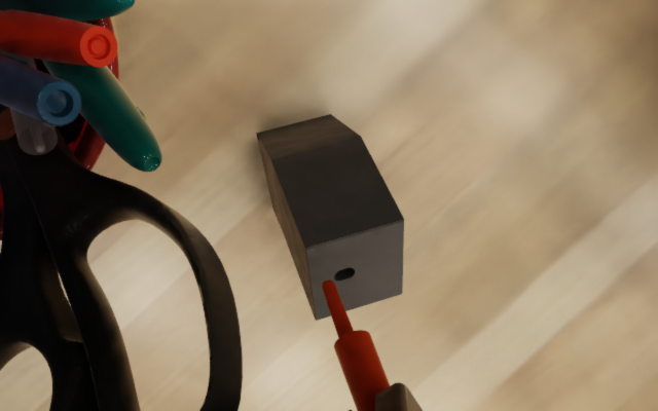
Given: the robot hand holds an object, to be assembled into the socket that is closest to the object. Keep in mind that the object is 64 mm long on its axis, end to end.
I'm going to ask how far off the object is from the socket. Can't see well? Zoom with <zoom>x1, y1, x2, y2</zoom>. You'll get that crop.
<zoom>230, 200, 420, 390</zoom>
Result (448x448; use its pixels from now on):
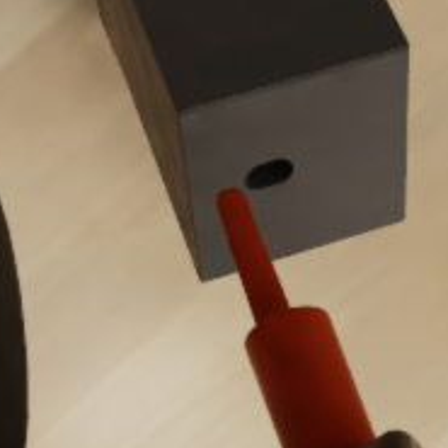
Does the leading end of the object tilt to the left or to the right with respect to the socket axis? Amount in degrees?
right, 1°
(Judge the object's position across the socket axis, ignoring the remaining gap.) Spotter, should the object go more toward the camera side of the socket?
No
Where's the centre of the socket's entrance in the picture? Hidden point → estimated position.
(269, 174)
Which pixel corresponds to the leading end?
(227, 192)
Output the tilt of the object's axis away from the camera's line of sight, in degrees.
55°
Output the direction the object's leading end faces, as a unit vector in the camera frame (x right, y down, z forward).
[-0.29, -0.71, 0.65]
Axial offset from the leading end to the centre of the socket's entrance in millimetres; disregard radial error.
7 mm
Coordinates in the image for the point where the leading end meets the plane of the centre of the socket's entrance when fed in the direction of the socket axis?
(210, 149)
